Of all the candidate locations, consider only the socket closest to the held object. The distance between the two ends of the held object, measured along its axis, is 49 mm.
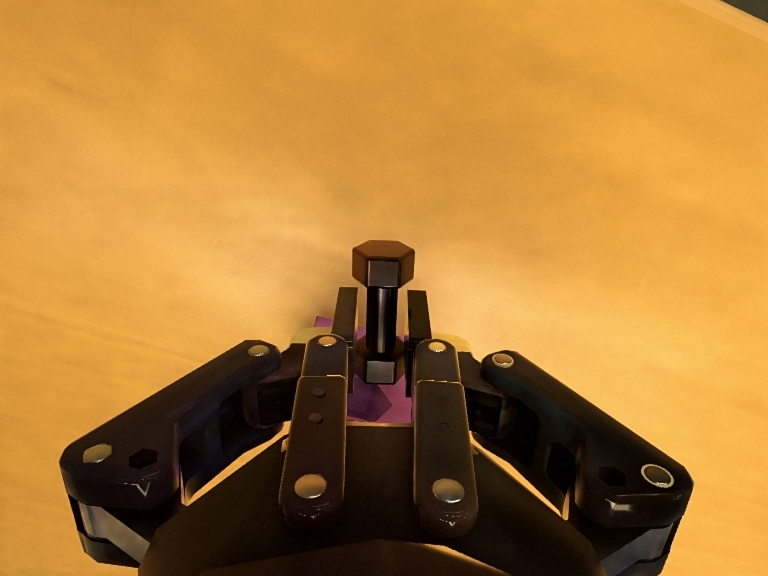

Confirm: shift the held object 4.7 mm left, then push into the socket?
No. Swing the held object's rear end 14.6 deg right, pivoting on its leading end. Then make that move, and guide it straight in.
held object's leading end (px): [379, 372]
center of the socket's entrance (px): [358, 397]
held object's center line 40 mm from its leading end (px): [382, 273]
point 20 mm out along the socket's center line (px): [372, 354]
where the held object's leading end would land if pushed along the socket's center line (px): [369, 401]
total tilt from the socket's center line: 14.6 deg
